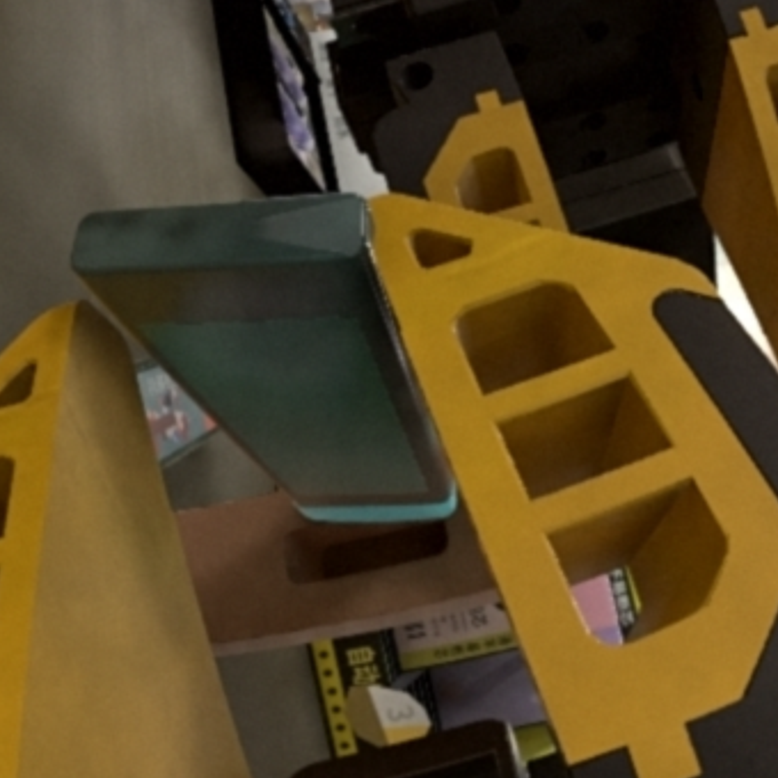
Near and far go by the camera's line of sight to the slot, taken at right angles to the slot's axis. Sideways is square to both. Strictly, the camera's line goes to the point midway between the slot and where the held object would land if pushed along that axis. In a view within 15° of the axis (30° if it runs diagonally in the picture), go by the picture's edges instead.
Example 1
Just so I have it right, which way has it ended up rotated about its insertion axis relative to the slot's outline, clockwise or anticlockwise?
Clockwise

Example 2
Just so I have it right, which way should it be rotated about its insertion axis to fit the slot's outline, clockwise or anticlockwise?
Anticlockwise

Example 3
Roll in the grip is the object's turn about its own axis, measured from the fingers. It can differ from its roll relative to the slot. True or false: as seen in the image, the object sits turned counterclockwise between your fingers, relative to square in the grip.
False

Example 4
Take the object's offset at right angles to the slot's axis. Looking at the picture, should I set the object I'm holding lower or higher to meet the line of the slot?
lower

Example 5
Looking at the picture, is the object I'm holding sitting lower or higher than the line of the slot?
higher

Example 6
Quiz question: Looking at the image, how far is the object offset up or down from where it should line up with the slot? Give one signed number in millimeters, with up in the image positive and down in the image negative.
+9.2 mm

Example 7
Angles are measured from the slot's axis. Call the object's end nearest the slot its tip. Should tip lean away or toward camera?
toward

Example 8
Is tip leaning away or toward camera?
away

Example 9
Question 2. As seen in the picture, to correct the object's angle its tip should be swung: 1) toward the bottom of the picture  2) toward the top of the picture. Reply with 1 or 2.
2

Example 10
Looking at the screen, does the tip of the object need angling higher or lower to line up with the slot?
Higher
